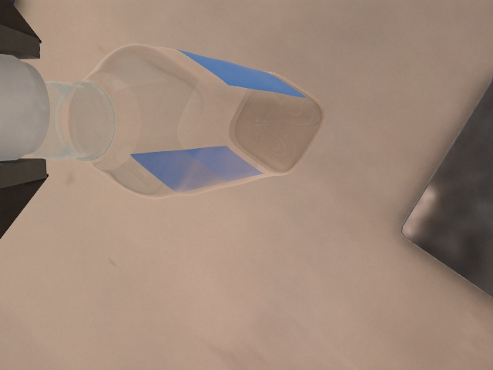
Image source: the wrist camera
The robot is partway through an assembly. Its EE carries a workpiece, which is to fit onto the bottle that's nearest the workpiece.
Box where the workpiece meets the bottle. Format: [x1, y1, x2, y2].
[0, 30, 180, 210]
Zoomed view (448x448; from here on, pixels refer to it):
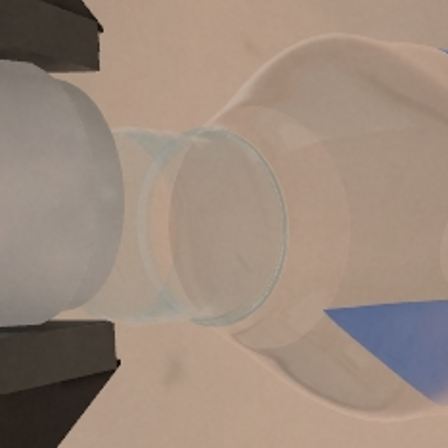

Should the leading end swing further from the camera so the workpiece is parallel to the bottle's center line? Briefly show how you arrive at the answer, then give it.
If it were straight, the workpiece would be seen about 52° from end-on
It's seen about 60° from end-on
Its rear end leans 60 - 52 = 8° further from the camera, so its leading end points nearer to the camera
Answer: Yes
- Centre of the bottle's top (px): [120, 227]
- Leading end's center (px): [59, 196]
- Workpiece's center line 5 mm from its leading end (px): [20, 195]
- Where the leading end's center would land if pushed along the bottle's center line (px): [119, 198]
